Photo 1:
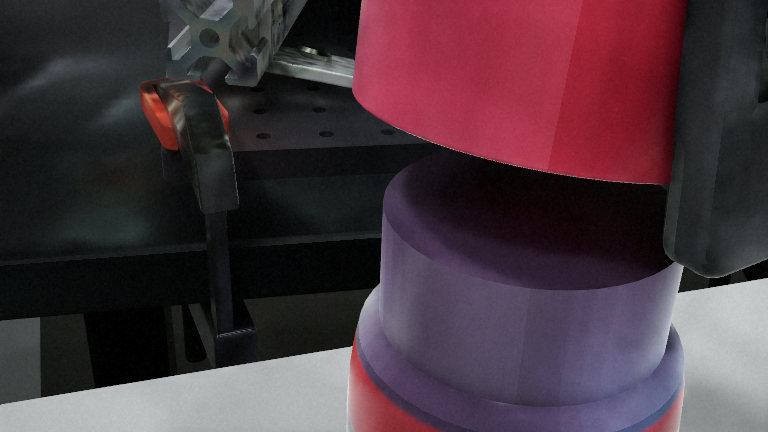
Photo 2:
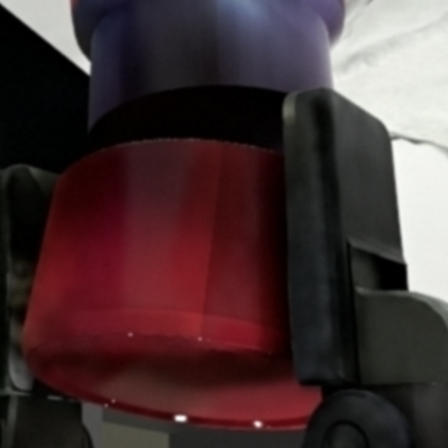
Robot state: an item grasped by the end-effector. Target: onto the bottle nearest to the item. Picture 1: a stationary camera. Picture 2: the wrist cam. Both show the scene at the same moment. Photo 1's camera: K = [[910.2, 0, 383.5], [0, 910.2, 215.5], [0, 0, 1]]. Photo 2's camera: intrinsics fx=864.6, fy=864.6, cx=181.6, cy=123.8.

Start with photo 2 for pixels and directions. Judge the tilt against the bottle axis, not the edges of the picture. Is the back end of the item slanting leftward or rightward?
It slants leftward.
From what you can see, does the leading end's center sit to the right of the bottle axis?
no
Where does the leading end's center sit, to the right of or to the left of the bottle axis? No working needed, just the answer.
left
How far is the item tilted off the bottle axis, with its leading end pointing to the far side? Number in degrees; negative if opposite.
4.8
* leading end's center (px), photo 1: [545, 116]
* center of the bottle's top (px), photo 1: [534, 205]
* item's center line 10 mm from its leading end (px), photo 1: [560, 41]
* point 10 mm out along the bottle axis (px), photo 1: [543, 139]
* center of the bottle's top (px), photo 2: [213, 144]
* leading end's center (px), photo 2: [209, 218]
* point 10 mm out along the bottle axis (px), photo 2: [216, 201]
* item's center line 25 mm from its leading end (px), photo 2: [190, 374]
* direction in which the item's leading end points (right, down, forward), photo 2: [0.13, -0.86, 0.50]
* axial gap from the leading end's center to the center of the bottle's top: 12.9 mm
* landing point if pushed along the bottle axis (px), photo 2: [206, 145]
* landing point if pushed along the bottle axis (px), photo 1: [534, 201]
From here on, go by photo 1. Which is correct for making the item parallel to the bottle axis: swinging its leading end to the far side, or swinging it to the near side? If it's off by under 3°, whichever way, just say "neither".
far side
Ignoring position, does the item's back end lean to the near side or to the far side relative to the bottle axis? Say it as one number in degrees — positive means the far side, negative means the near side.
9.1
